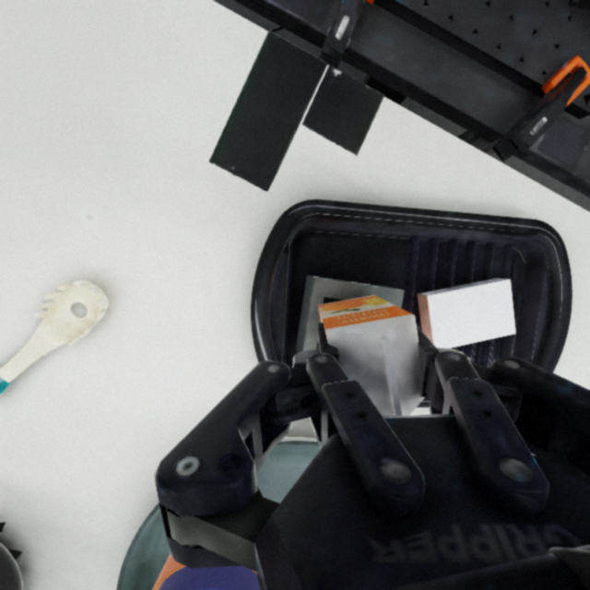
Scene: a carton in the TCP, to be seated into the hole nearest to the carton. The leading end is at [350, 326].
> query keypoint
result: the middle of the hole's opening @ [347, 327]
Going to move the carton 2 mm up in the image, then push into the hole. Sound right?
No. That move goes the wrong way. Tilt the carton's tail end 8° right, pivoting on its leading end. Turn it 19° clockwise, as seen from its tail end. Shift the carton 2 mm down in the image. Then slide it straight in.
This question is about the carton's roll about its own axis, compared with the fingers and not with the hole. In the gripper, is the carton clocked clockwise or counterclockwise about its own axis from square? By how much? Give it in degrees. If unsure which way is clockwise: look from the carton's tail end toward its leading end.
9° counterclockwise
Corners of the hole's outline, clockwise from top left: [323, 296], [379, 304], [370, 356], [315, 350]
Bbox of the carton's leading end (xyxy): [317, 294, 383, 356]
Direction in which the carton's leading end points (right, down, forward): [0.03, -0.11, 0.99]
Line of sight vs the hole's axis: 20°
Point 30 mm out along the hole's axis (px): [361, 336]
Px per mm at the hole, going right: 1.4
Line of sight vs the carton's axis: 14°
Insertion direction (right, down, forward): [-0.11, -0.10, 0.99]
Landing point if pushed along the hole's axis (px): [347, 323]
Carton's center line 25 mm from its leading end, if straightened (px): [362, 334]
